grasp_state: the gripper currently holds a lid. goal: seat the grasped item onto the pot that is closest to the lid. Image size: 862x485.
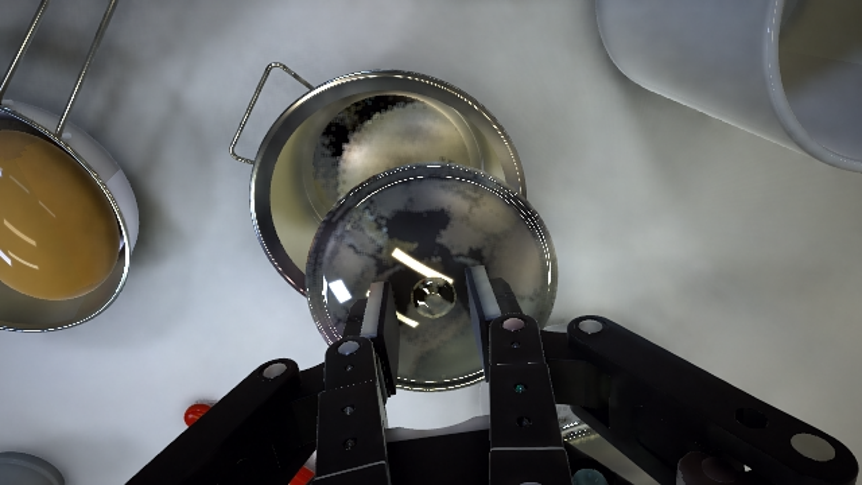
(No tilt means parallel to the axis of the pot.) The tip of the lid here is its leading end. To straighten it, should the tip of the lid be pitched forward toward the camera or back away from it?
The tip should be pitched forward toward the camera.
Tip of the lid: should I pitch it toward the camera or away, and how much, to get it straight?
Toward, 8°
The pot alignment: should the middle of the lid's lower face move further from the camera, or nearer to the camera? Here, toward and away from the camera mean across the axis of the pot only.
Nearer
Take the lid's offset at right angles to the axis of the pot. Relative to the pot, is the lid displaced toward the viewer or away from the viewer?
Away from the viewer
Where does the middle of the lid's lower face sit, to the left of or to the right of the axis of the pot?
Right
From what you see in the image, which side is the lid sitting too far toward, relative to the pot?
The right
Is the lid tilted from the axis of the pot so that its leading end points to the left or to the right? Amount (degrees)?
Right, 1°
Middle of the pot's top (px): (390,213)
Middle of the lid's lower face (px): (432,286)
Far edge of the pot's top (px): (397,323)
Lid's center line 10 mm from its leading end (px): (433,298)
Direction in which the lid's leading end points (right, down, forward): [-0.04, -0.35, 0.94]
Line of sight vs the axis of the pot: 25°
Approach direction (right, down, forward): [-0.06, -0.47, 0.88]
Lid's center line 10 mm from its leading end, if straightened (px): (434,301)
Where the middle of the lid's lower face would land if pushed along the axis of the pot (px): (430,270)
